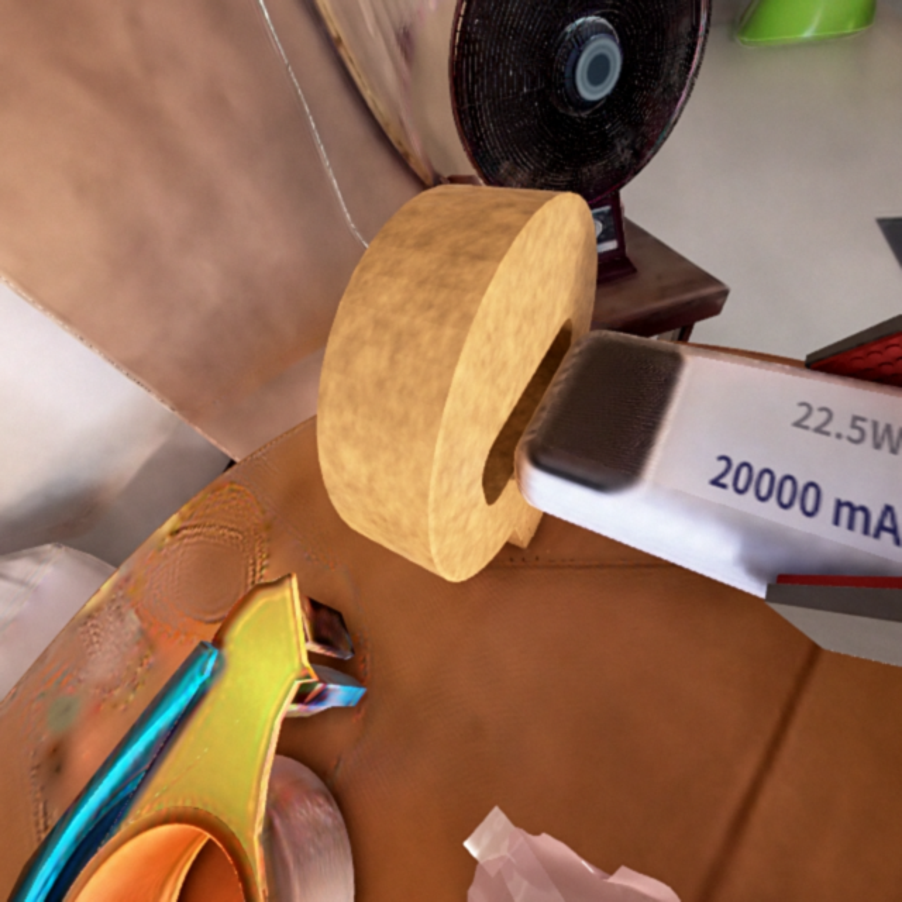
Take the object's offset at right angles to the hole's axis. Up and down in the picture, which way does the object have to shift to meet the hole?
Down
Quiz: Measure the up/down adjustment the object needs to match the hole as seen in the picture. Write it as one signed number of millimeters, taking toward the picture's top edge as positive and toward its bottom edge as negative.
-1.7 mm
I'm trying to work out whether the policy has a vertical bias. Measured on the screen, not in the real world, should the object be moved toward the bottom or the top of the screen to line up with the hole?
Bottom
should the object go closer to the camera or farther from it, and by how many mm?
closer to the camera, 11.1 mm
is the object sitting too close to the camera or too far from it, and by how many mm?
too far from the camera, 11.1 mm
